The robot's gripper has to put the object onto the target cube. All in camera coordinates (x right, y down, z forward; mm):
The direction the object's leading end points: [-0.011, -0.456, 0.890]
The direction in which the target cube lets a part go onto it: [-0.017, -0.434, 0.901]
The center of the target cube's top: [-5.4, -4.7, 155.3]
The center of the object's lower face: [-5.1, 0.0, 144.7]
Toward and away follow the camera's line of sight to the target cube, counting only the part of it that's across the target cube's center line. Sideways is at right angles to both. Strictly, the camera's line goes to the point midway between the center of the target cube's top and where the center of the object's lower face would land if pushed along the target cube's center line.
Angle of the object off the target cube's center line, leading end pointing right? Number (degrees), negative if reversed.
0.3
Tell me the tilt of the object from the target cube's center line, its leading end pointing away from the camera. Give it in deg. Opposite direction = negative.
-1.4
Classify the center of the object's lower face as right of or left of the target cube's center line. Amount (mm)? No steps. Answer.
0.0 mm
